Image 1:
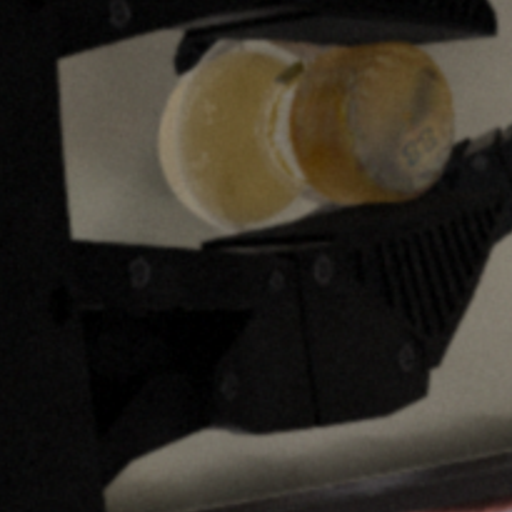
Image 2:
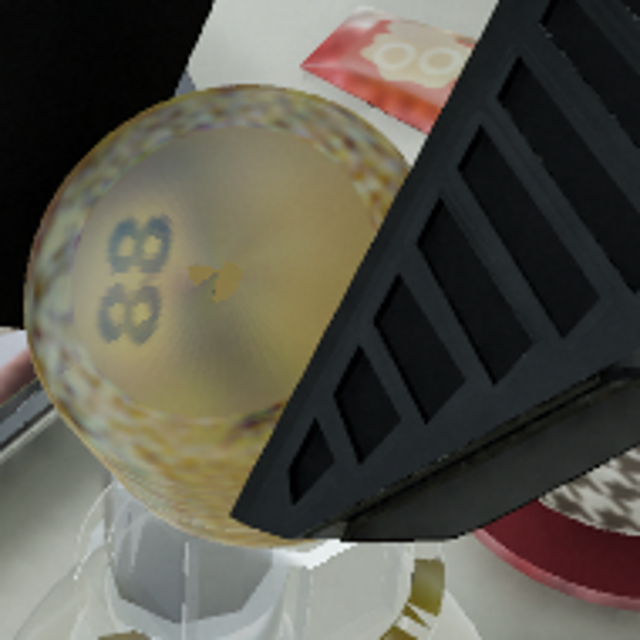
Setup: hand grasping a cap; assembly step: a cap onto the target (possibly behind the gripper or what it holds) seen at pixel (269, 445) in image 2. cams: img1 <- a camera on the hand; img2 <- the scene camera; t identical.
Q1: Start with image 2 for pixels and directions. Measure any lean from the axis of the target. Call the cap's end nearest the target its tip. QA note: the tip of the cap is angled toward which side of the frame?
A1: Right
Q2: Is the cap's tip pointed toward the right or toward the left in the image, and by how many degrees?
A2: Toward the right, 15.6°
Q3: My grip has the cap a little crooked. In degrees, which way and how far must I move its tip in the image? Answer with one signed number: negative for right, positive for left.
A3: 15.6°
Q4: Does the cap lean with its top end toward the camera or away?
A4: toward
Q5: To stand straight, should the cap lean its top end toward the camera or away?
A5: away
